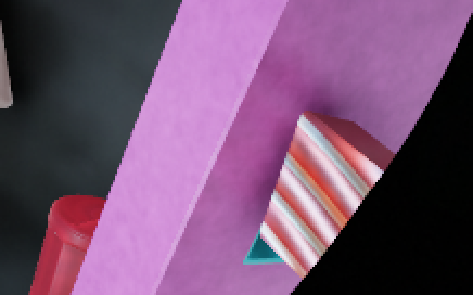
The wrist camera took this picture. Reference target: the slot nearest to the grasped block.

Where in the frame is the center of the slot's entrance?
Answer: (297, 207)

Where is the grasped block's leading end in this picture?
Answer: (303, 177)

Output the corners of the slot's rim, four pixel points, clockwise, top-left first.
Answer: (303, 148), (348, 155), (292, 258), (246, 259)

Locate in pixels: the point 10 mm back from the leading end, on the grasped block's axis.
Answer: (336, 206)

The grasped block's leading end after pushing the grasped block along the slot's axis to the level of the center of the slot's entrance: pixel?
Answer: (295, 168)

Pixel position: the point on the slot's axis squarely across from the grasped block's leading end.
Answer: (305, 216)

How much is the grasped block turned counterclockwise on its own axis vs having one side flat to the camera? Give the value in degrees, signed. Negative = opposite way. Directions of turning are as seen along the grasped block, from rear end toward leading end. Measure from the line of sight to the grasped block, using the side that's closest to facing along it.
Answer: 26.9

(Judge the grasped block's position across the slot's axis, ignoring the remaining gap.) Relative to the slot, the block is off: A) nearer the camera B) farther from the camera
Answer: A

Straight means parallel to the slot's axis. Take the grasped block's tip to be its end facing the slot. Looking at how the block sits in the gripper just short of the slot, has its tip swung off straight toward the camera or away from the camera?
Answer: Its tip has swung 8.9° away from the camera.

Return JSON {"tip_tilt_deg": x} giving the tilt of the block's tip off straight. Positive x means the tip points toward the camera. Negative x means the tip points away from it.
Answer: {"tip_tilt_deg": -8.9}
